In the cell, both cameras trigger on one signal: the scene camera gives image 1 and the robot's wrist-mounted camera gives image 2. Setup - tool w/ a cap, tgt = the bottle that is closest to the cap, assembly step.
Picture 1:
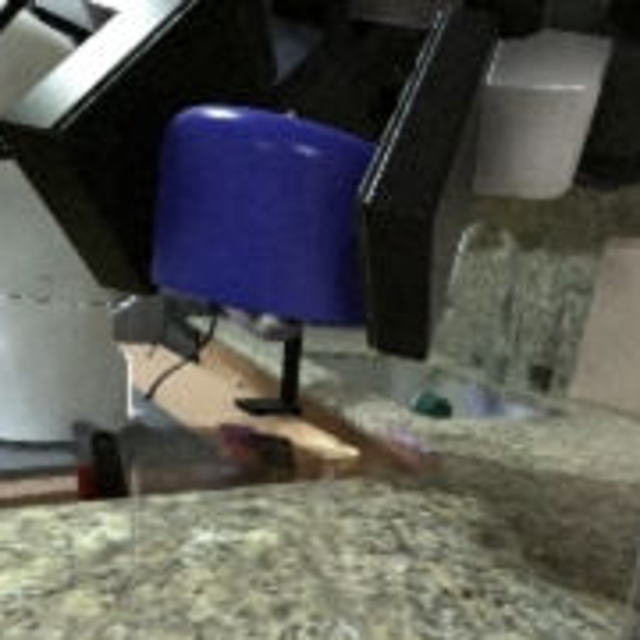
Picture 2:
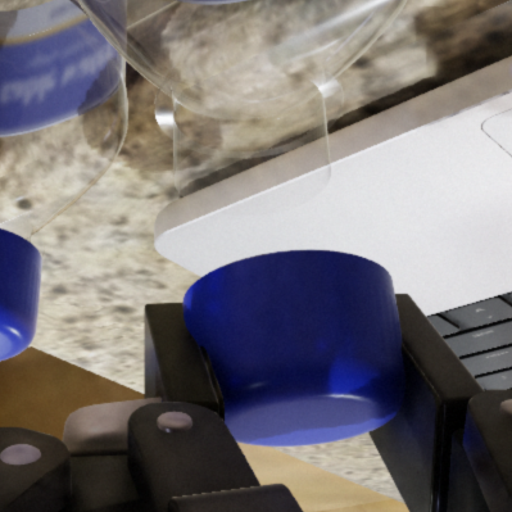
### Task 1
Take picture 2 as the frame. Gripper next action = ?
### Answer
Tilt the cap's tail end 3.2° to the left, pivoting on its leading end. Shift the cap 4.2 mm to the left and 2.2 mm away from the viewer. Then push it straight on.
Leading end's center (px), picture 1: (284,304)
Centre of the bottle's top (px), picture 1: (238,464)
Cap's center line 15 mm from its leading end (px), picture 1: (299,184)
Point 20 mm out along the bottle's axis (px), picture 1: (246,317)
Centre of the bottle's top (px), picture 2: (251,178)
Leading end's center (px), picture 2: (286,294)
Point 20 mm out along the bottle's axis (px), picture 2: (257,289)
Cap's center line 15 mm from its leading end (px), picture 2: (298,389)
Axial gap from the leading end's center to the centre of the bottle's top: 22.1 mm
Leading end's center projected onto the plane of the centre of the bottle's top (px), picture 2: (277,169)
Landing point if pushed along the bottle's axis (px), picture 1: (274,463)

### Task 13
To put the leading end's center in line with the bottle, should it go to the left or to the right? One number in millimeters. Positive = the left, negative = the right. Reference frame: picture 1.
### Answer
4.7
